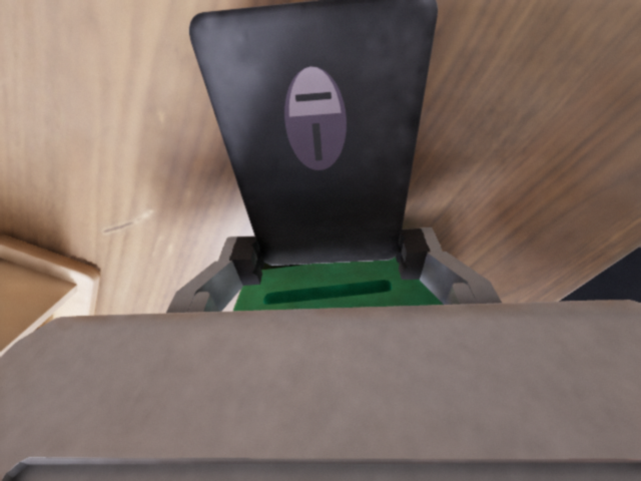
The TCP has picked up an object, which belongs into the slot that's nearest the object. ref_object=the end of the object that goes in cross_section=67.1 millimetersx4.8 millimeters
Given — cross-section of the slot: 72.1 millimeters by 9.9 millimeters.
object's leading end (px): (329, 261)
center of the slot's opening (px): (326, 292)
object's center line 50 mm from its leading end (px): (322, 173)
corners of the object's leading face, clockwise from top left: (269, 261), (391, 255), (393, 261), (268, 267)
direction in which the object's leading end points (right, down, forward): [0.08, 0.72, 0.69]
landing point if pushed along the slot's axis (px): (335, 294)
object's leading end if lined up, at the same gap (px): (319, 259)
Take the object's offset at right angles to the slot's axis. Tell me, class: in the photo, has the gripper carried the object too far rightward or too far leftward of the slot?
It has carried it too far rightward.
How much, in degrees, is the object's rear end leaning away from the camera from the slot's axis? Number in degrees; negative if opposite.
-12
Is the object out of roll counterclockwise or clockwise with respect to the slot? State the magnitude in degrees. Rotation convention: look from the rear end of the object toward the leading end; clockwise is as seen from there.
clockwise, 1°
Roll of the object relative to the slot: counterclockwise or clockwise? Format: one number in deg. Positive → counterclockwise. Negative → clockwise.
-1
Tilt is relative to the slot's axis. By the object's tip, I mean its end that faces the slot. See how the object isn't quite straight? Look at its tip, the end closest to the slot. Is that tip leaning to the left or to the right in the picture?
Left
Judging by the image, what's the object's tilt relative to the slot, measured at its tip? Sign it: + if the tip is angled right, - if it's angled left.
-3°
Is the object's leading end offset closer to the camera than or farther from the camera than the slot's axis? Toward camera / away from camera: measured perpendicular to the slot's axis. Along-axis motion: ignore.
closer
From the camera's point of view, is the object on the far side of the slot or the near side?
The near side
